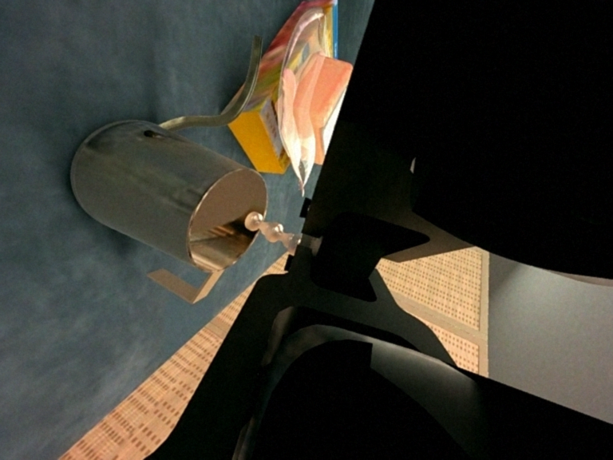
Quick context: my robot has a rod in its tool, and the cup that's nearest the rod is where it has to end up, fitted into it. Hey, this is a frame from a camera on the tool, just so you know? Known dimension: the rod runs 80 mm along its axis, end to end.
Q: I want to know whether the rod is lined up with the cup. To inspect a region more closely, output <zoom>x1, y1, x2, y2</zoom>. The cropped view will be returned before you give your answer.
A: <zoom>150, 140, 340, 330</zoom>
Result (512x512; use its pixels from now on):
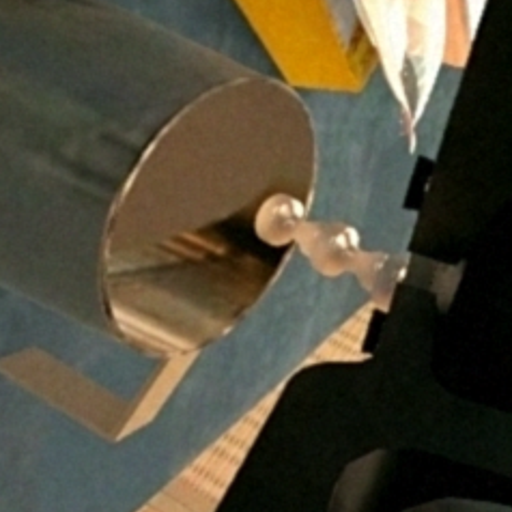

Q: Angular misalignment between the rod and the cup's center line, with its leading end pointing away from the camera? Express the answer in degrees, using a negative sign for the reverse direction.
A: +7

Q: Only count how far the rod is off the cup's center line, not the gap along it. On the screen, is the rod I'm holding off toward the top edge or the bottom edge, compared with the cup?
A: top

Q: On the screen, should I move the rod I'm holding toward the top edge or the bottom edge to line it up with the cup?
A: bottom

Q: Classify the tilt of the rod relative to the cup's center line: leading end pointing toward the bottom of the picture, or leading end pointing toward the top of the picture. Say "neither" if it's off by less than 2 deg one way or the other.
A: Up

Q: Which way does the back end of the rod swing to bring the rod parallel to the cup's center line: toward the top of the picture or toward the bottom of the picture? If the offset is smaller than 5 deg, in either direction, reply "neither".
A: neither

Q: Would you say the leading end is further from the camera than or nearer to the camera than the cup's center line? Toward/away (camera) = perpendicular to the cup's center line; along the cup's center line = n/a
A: Further

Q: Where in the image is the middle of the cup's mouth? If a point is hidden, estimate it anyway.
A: (232, 222)

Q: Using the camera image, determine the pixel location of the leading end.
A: (272, 215)

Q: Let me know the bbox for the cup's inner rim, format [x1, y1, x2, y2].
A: [108, 84, 314, 352]

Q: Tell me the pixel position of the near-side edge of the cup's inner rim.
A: (133, 180)

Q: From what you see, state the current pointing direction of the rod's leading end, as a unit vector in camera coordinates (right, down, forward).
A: [-0.83, -0.41, 0.39]

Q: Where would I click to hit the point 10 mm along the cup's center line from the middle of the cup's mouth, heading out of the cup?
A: (268, 240)

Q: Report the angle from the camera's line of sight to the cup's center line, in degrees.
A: 57

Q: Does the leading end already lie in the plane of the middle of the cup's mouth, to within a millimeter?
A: No

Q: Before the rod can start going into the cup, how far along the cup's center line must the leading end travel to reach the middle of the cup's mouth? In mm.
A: 6 mm

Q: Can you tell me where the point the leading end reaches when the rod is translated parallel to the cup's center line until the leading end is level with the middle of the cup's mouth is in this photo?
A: (252, 206)

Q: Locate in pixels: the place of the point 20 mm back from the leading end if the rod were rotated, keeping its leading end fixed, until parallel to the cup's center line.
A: (347, 250)

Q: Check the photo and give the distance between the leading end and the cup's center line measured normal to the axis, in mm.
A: 7

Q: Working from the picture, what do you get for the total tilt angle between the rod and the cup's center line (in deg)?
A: 8
